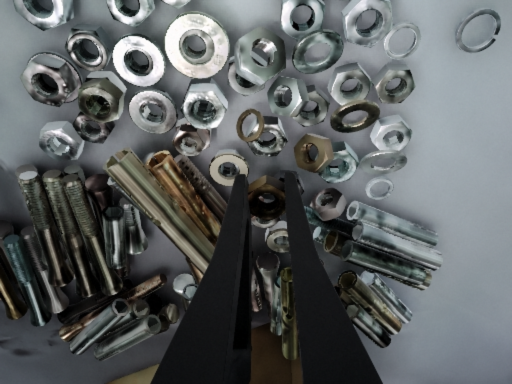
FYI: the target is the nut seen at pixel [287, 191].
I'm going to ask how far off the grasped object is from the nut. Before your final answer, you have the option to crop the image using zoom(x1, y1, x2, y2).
zoom(200, 110, 320, 230)
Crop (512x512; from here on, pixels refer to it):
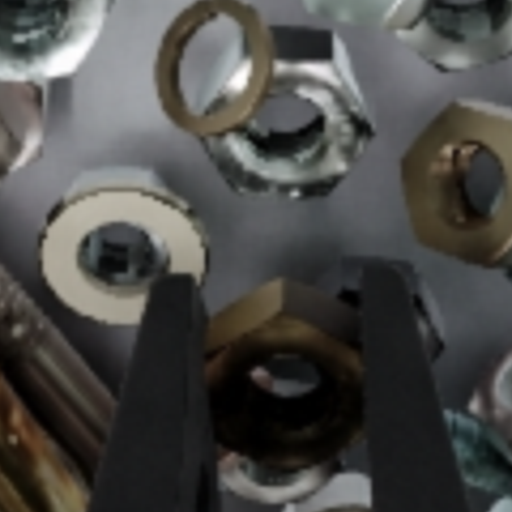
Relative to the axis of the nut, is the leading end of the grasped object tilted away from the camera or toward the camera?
away
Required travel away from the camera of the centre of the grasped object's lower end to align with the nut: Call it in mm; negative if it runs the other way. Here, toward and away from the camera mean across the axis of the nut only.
6.6
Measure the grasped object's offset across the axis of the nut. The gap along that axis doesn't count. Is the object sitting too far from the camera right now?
No
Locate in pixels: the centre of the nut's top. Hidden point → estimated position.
(372, 346)
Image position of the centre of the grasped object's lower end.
(288, 355)
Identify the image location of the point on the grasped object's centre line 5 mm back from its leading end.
(287, 385)
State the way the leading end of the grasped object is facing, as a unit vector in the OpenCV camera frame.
[0.03, -0.52, 0.85]
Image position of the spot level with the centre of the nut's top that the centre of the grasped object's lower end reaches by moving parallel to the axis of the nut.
(287, 296)
